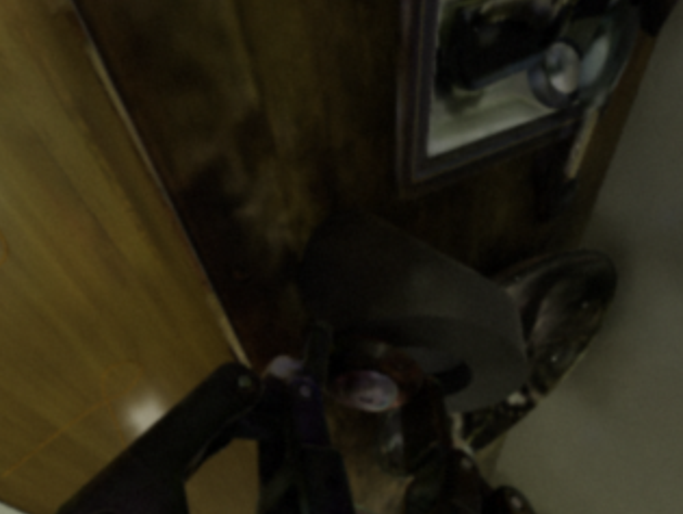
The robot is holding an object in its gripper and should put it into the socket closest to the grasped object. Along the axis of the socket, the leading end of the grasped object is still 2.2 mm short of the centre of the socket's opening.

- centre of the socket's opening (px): (414, 375)
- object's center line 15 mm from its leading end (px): (363, 378)
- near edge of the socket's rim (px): (419, 347)
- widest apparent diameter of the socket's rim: 111 px
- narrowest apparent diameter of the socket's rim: 51 px
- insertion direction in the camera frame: [0.18, -0.82, 0.55]
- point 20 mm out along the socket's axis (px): (413, 414)
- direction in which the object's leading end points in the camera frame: [0.23, -0.80, 0.56]
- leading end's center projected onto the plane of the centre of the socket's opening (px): (369, 345)

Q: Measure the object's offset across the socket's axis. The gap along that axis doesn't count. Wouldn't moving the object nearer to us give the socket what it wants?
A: No

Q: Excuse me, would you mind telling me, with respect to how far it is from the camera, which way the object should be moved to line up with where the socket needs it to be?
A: Farther from the camera

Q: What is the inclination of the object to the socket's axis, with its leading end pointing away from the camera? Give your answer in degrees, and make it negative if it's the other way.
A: 2
